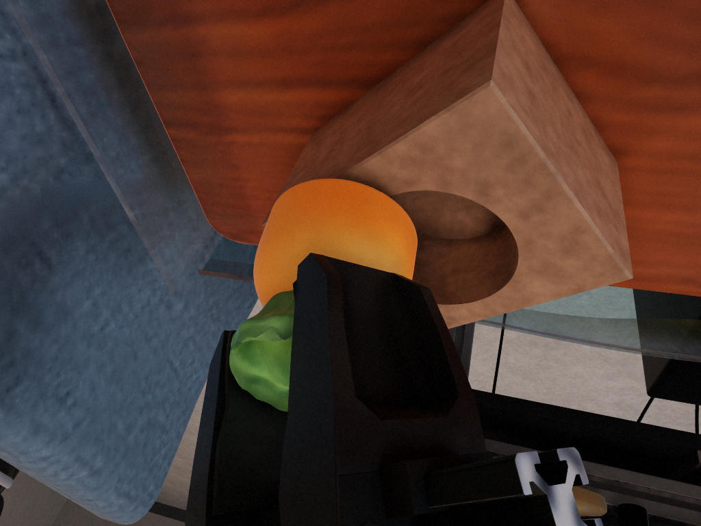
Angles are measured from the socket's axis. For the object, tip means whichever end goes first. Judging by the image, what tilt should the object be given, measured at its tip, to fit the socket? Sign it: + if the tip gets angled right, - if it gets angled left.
5°
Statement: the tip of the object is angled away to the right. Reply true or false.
false
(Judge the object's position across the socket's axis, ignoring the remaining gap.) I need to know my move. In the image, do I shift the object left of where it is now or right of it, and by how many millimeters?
Right of it, 23 mm
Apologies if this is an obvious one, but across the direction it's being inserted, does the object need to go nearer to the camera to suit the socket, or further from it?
further
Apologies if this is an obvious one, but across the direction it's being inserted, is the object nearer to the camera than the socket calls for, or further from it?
nearer
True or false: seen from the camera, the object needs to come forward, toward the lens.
False
